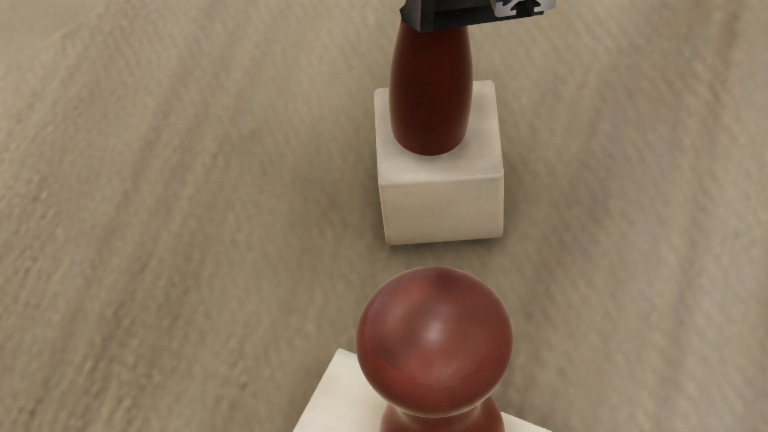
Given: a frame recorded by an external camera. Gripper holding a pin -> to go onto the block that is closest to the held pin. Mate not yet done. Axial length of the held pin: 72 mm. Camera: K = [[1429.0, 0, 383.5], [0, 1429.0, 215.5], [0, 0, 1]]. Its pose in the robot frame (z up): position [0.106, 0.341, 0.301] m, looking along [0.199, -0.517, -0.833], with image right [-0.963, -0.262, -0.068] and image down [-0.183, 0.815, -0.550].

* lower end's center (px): x=428, y=127
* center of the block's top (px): x=437, y=128
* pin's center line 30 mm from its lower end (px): x=433, y=42
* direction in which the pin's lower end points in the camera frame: [0.00, 0.57, 0.82]
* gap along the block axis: 1.7 mm
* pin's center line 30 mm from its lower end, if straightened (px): x=423, y=44
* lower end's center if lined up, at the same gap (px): x=436, y=124
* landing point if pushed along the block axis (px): x=429, y=131
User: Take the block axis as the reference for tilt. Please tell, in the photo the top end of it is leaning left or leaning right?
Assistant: right
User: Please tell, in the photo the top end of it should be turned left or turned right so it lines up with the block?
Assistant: left
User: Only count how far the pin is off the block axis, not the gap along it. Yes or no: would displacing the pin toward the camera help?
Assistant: No
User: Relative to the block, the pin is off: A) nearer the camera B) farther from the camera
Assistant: A
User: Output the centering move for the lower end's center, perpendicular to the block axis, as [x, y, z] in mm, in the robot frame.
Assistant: [-1.6, -1.3, 0.0]
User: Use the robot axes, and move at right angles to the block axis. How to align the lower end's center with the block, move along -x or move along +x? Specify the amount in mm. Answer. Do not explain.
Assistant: -x, 1.6 mm
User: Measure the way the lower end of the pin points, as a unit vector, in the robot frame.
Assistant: [0.06, 0.04, -1.00]
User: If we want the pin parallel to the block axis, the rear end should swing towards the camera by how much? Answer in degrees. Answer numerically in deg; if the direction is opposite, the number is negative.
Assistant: 1
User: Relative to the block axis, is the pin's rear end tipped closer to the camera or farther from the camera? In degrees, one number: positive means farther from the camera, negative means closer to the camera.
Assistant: 1
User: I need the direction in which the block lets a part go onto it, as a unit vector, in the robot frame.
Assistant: [0.00, 0.00, -1.00]
